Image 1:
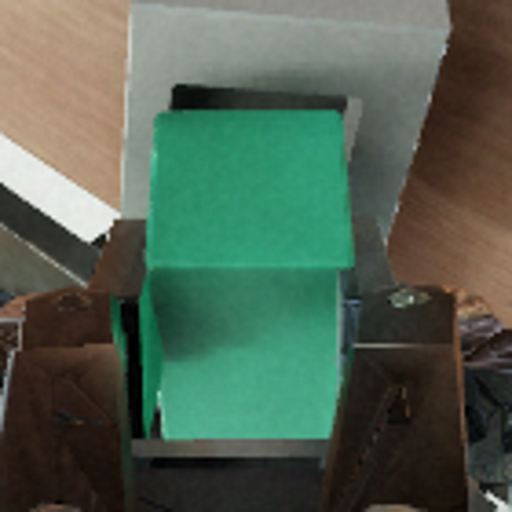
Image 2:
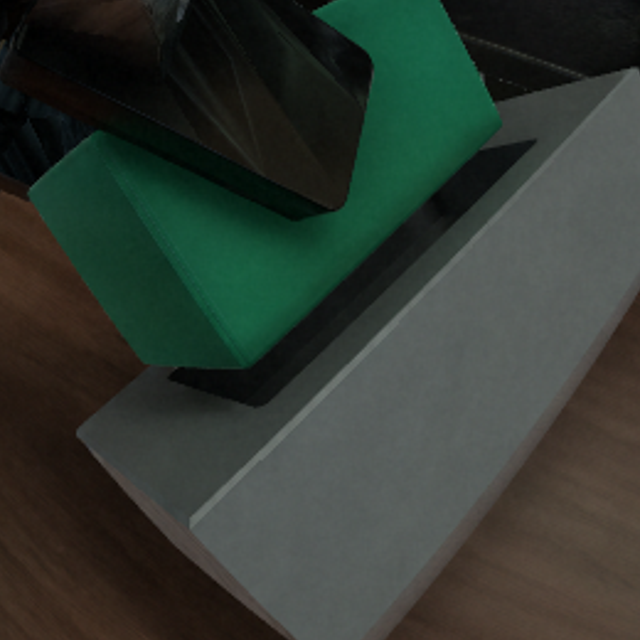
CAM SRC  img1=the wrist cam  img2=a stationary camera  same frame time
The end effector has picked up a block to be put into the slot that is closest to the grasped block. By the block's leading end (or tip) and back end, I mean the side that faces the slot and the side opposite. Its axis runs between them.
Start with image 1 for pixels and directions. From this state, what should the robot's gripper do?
Roll the block 6.1° clockwise, as seen from its back end. Shift the block 1.8 mm further from the camera. Then slide it straight in.
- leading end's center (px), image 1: x=248, y=227
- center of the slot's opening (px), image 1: x=247, y=215
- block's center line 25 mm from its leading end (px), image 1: x=247, y=356
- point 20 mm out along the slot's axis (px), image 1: x=245, y=312
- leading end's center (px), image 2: x=337, y=237
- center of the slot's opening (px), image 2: x=359, y=253
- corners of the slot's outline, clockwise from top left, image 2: x=165, y=378, x=416, y=163, x=541, y=137, x=261, y=410
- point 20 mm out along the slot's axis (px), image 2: x=289, y=135
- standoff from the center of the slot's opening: 4.2 mm
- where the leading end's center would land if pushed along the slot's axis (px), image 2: x=351, y=260
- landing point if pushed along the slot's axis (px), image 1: x=248, y=208
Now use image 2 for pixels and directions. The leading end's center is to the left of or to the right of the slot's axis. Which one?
left
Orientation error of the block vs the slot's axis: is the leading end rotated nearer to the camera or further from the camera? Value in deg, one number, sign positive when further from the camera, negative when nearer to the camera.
-1.3
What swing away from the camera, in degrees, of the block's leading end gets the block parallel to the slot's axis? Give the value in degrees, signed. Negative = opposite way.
1.3
